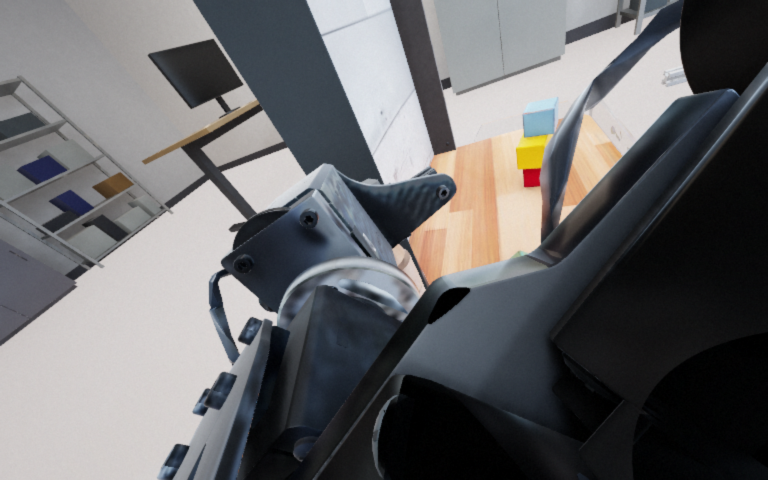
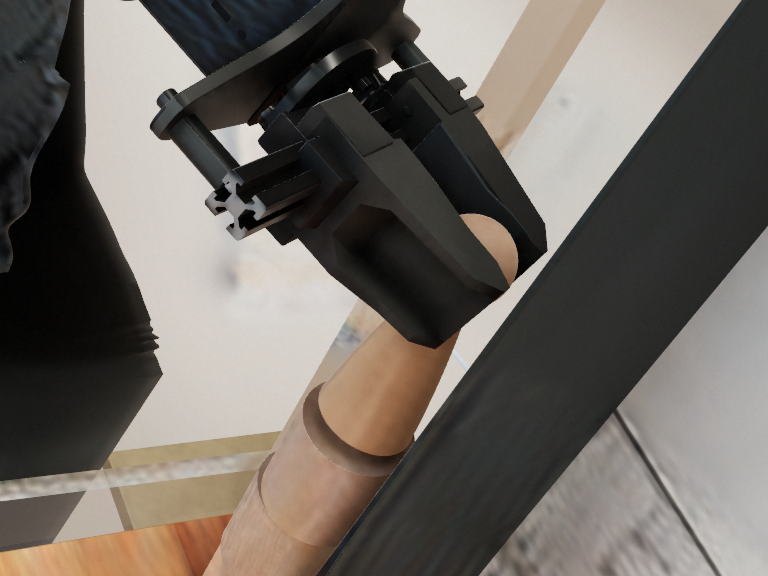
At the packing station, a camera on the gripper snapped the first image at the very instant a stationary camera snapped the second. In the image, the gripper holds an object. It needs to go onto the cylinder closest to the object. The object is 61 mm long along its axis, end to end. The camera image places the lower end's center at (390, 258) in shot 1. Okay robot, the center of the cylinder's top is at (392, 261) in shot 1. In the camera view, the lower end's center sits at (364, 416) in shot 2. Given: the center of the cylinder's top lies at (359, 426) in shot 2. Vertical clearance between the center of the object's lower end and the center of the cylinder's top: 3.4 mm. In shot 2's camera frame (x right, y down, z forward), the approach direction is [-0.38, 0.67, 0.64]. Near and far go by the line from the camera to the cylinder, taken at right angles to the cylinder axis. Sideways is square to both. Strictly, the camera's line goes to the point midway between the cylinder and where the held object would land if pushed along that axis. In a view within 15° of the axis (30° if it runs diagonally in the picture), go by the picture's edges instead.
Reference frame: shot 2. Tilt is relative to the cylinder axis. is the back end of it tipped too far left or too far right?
right
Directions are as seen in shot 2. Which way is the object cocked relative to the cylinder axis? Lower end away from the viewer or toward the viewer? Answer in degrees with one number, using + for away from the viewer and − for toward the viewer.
-7
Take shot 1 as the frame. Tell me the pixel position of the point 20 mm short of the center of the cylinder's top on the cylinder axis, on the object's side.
(381, 242)
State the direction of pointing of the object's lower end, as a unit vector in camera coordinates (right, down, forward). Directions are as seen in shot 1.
[0.49, 0.66, 0.57]
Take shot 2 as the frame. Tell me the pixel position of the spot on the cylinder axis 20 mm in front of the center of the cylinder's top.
(392, 373)
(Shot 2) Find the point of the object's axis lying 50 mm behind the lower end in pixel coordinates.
(468, 263)
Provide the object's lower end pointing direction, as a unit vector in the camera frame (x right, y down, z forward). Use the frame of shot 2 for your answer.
[-0.45, 0.71, 0.54]
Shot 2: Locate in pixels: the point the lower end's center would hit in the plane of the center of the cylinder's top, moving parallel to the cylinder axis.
(359, 425)
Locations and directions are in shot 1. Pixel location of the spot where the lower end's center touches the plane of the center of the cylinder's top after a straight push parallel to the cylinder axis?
(391, 261)
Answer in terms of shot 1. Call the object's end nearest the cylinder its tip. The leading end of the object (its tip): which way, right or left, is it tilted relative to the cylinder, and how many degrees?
Right, 7°
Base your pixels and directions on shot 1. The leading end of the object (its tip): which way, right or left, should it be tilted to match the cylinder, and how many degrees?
Left, 7°
